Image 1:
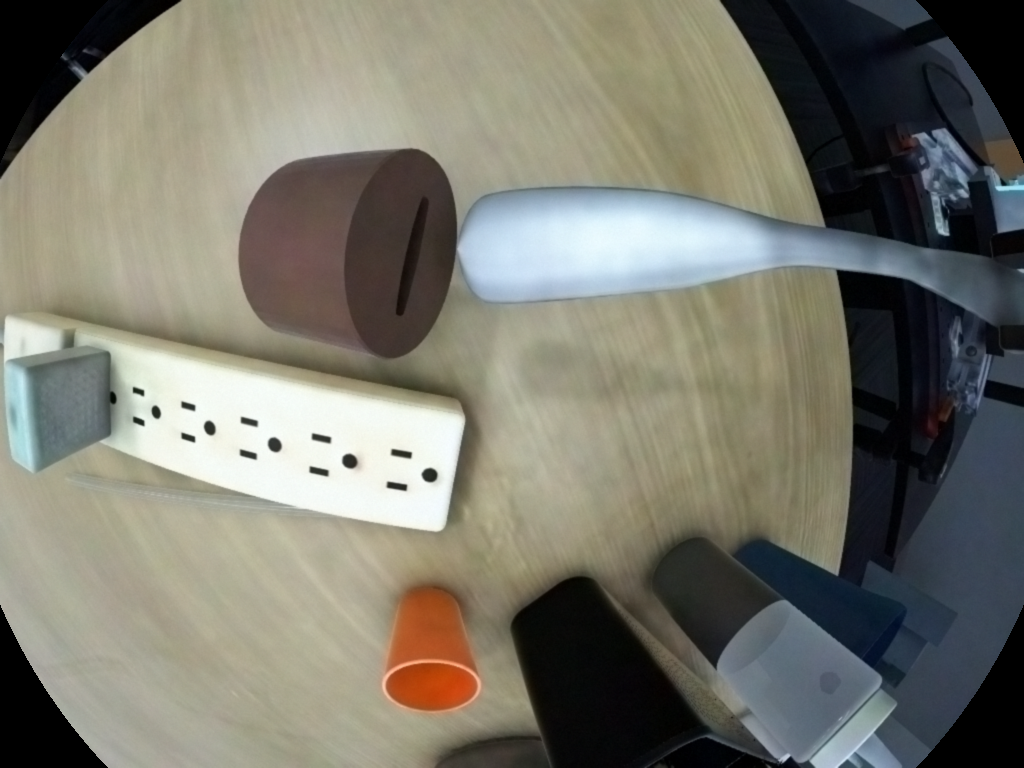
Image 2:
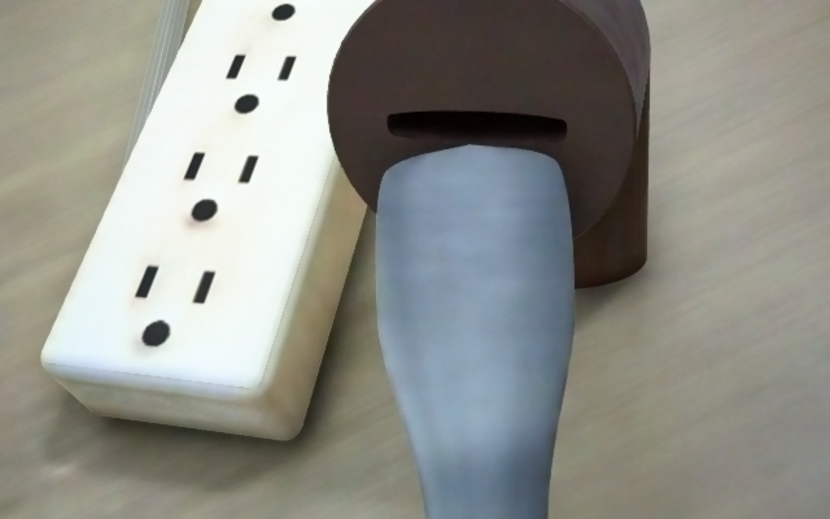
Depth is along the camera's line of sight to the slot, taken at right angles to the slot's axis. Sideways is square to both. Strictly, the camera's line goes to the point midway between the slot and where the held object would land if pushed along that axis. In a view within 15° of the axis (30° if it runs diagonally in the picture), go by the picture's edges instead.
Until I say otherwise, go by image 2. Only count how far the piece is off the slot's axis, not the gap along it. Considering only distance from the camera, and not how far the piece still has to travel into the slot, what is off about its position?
It is too close to the camera

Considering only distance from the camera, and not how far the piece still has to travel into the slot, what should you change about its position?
Move it farther from the camera

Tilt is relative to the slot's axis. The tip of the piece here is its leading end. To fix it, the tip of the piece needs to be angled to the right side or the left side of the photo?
It needs to be angled to the right side.

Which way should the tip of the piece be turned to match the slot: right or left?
Right

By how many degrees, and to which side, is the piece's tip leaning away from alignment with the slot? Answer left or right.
12 degrees, left

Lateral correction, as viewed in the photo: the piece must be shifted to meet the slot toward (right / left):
Left

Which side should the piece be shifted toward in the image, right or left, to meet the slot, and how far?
Left, 1 mm

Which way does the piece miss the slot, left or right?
right
